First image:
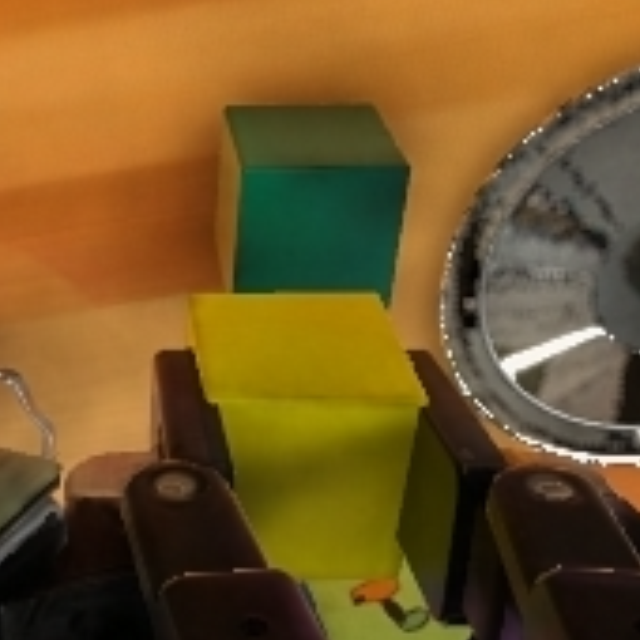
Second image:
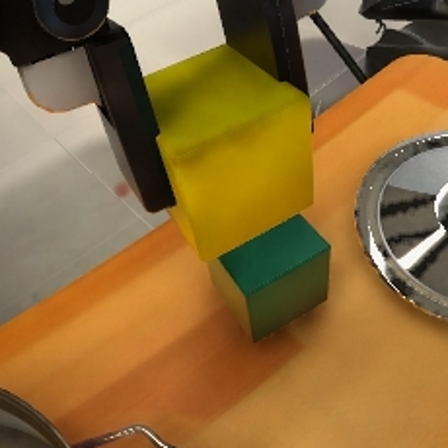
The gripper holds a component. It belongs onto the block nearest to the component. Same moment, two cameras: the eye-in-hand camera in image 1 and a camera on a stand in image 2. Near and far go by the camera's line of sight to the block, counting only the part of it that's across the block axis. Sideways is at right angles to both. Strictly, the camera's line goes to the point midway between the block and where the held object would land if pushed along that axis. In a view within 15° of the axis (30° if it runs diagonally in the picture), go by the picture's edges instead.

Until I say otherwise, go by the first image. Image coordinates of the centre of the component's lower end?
(275,378)

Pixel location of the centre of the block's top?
(318,243)

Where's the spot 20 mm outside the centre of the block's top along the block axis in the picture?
(341,302)

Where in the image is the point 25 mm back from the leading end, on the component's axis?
(303,479)

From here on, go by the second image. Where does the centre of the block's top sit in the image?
(262,237)

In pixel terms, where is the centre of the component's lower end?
(226,194)

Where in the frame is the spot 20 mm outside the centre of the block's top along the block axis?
(257,190)

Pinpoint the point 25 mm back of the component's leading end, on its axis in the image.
(209,107)

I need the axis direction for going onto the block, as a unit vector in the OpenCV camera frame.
[0.17, 0.79, 0.59]

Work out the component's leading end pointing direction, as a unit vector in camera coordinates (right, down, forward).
[0.19, 0.80, 0.57]

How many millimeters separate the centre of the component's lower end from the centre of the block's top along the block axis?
31.5 mm

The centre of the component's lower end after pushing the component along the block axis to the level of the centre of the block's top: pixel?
(239,271)

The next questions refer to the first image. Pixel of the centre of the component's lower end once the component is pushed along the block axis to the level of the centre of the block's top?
(249,277)

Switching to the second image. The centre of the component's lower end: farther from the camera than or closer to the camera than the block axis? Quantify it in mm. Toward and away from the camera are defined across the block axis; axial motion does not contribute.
Closer, 11.2 mm

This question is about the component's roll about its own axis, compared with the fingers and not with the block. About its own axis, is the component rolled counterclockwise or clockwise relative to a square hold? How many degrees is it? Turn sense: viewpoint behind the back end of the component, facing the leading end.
Counterclockwise, 1°

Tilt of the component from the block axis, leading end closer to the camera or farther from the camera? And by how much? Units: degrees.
Closer, 1°
